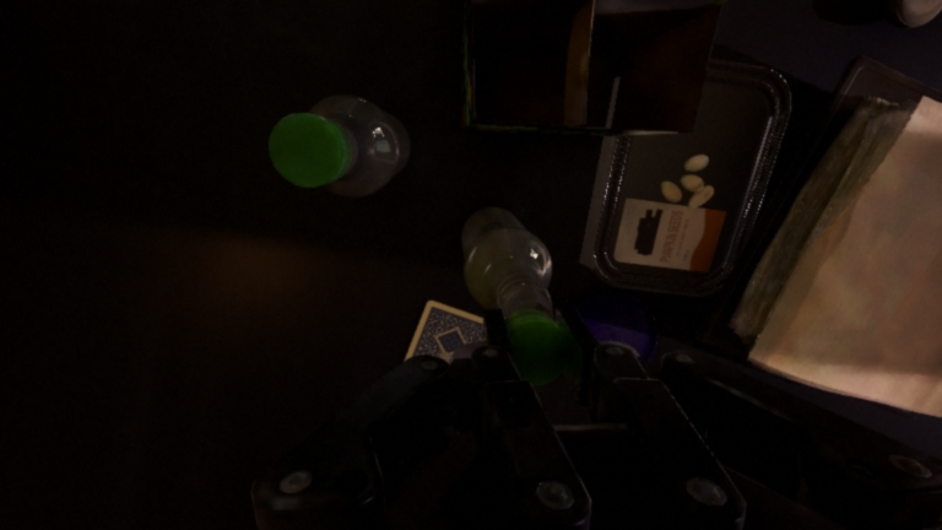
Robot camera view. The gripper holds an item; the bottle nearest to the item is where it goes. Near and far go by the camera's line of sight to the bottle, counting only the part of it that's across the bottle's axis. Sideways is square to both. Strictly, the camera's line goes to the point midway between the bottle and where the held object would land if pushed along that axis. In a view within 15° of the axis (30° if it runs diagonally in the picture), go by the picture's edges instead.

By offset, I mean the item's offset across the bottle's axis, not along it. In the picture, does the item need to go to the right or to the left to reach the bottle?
It needs to go to the right.
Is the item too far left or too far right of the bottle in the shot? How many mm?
Left, 4 mm
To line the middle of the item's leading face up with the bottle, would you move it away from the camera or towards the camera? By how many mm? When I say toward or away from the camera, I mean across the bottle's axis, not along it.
4 mm towards
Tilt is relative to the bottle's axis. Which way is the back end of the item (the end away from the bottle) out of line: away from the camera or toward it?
Toward it
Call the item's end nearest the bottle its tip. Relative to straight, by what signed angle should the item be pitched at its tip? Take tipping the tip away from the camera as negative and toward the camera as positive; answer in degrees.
+8°
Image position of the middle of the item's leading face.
[528, 338]
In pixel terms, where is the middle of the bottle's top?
[531, 321]
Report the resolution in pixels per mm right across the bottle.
2.4
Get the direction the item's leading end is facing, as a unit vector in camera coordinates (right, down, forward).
[-0.03, -0.15, 0.99]
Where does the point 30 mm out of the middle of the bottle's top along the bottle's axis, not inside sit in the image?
[548, 357]
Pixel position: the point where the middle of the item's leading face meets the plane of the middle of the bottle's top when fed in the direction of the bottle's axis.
[525, 333]
